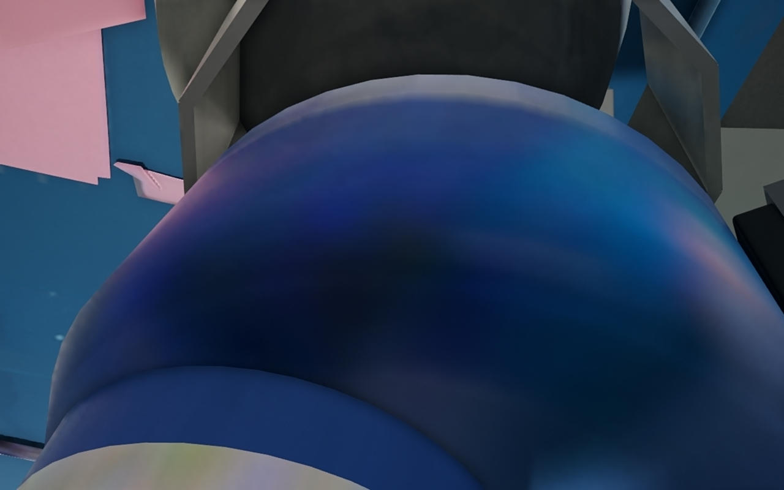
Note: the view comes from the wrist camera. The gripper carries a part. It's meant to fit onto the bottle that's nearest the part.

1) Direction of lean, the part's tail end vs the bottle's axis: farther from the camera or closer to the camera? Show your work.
If it were straight, the part would be seen about 52° from end-on
It's seen about 43° from end-on
Its tail end leans 52 - 43 = 9° closer to the camera, so its leading end points farther from the camera
Answer: Closer
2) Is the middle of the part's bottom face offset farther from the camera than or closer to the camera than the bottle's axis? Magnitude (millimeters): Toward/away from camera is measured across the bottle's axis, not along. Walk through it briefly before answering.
Leading end at (439, 351), bottle at (443, 205)
Gap along the axis ≈ 8.2 mm
Pushed straight on, it lands at (438, 295)
Its miss has a component of 89.6 px farther from the camera
Scale that way ≈ 6.74 px/mm
Offset = 89.6 / 6.74 = 13.3 mm
Answer: 13.3 mm farther
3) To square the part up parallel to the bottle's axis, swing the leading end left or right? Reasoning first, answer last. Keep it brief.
Leading end at (439, 351)
10 mm back along its center line: (431, 425)
If it were straight, that would be at (441, 436)
The difference has a component of 9.8 px left
At about 10.68 px/mm, that's 9.8 / 10.68 = 0.9 mm
Its tail end leans asin(0.9 / 10) = 5° that way, so its leading end points right
Answer: Left
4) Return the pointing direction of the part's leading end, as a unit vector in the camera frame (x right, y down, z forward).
[0.14, -0.55, 0.82]
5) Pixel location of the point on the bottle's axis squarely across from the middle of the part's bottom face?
(444, 260)
